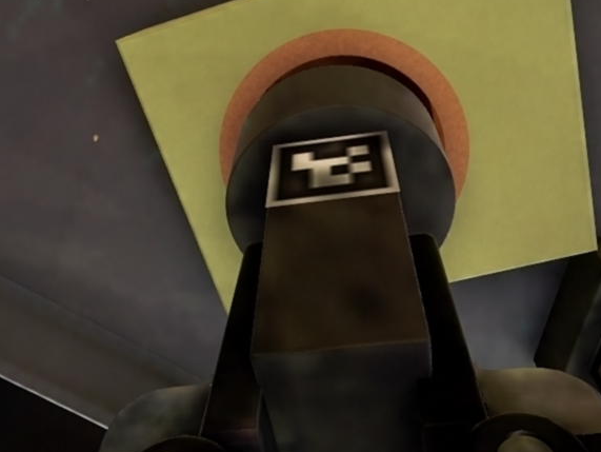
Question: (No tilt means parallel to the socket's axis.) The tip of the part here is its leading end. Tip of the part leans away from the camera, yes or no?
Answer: No
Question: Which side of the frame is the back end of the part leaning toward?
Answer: Right
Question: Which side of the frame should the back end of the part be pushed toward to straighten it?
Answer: Left
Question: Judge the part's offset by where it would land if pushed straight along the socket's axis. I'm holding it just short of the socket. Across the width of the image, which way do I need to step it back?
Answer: To the right.
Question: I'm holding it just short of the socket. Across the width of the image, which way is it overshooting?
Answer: To the left.
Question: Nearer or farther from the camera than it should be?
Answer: nearer
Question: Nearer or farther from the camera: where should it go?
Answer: farther
